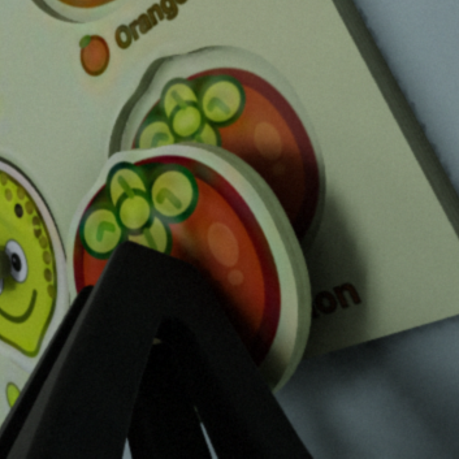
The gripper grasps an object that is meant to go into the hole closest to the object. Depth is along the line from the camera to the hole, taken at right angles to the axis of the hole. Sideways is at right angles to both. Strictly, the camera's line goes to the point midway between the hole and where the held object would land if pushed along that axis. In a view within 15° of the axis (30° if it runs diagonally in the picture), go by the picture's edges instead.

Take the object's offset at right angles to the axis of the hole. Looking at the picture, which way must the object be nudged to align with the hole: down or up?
Up
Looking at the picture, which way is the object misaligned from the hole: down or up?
Down
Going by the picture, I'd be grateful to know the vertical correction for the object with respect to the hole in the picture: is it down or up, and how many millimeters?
Up, 16 mm
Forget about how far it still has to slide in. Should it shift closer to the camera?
No
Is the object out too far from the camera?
No
